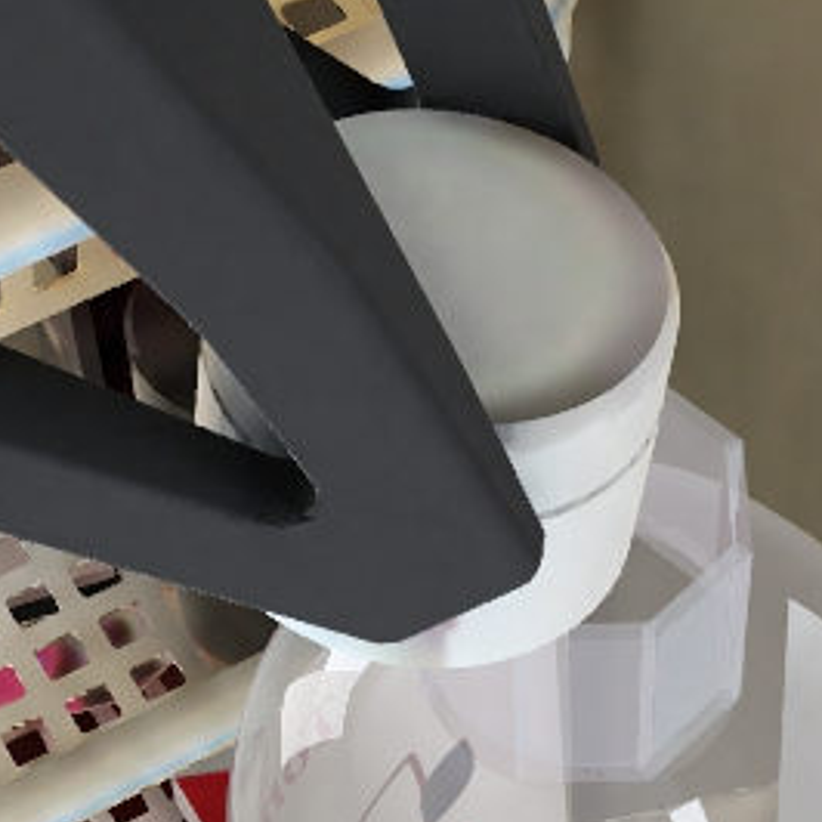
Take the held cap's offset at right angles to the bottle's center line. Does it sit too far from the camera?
No.
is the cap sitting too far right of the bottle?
no
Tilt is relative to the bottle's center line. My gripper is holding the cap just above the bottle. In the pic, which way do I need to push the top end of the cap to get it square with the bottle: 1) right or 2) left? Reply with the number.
2
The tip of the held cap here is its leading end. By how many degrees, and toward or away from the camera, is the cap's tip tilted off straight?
5 degrees, toward the camera.
